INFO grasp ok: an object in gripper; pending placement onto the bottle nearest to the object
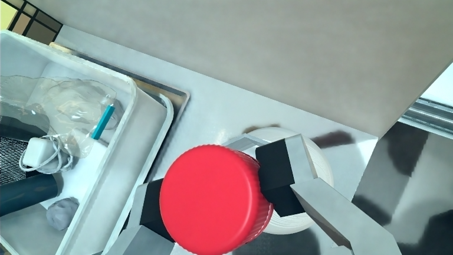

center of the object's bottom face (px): (229, 196)
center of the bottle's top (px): (244, 168)
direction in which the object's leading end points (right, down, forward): [0.34, 0.21, 0.91]
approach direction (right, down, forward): [0.34, 0.23, 0.91]
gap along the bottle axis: 4 mm
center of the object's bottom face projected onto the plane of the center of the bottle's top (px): (233, 196)
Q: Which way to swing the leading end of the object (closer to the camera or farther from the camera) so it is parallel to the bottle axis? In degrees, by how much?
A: closer, 0.1°
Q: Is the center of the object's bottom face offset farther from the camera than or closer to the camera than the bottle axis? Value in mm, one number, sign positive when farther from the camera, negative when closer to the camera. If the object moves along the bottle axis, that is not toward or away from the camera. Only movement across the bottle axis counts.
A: 3
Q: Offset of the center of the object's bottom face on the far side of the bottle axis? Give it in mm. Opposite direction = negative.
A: 3
